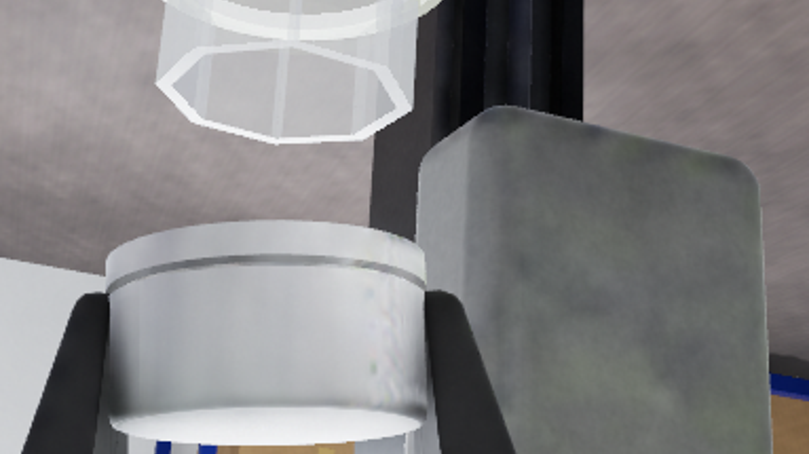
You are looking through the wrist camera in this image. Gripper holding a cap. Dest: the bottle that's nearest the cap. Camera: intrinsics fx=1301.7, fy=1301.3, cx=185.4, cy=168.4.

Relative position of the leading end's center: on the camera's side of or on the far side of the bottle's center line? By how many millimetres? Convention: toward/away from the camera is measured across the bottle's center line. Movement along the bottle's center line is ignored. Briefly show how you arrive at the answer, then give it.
Leading end at (264, 263), bottle at (282, 96)
Gap along the axis ≈ 14.7 mm
Pushed straight on, it lands at (277, 126)
Its miss has a component of 30.3 px away from the camera
Scale that way ≈ 4.0 px/mm
Offset = 30.3 / 4.0 = 7.6 mm
Answer: far side, 7.6 mm
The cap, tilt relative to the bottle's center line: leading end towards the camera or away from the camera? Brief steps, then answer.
If it were straight, the cap would be seen about 73° from end-on
It's seen about 76° from end-on
Its rear end leans 76 - 73 = 3° away from the camera, so its leading end points towards the camera
Answer: towards
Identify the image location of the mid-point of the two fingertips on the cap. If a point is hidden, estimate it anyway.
(266, 309)
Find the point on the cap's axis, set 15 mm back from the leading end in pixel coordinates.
(267, 418)
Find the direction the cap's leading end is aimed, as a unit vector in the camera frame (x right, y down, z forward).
[0.00, -0.95, 0.31]
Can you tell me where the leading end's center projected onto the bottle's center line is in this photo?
(269, 240)
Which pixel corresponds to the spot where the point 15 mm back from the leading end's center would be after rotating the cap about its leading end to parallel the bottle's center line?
(250, 416)
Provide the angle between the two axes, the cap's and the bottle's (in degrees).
7°
